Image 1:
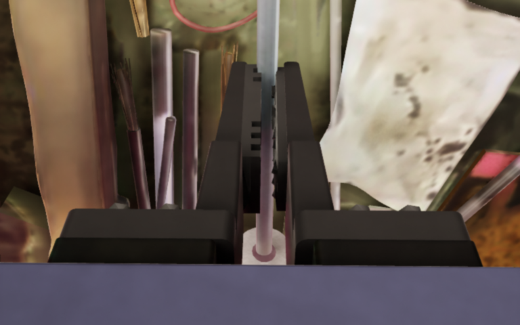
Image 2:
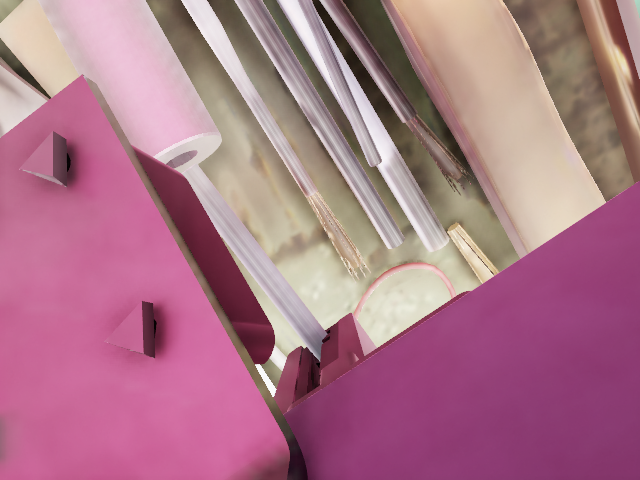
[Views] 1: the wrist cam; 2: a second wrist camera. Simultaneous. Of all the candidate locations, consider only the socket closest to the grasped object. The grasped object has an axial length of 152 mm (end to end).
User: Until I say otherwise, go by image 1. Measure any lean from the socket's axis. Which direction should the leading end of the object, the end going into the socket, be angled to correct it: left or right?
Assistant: left

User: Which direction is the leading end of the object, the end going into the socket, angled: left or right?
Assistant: right

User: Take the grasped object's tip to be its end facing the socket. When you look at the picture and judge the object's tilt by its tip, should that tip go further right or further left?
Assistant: The tip should go further left.

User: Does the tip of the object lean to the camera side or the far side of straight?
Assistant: It leans to the camera side, by 18°.

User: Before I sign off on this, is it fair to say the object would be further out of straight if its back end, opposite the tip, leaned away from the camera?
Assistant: Yes

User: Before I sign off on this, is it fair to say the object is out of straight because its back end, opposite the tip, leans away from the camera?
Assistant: Yes

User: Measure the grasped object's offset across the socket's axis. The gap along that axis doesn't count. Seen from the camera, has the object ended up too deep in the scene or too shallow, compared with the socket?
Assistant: Too shallow

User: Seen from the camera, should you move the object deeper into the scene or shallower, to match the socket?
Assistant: Deeper

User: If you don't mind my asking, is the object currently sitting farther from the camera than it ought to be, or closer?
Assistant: closer
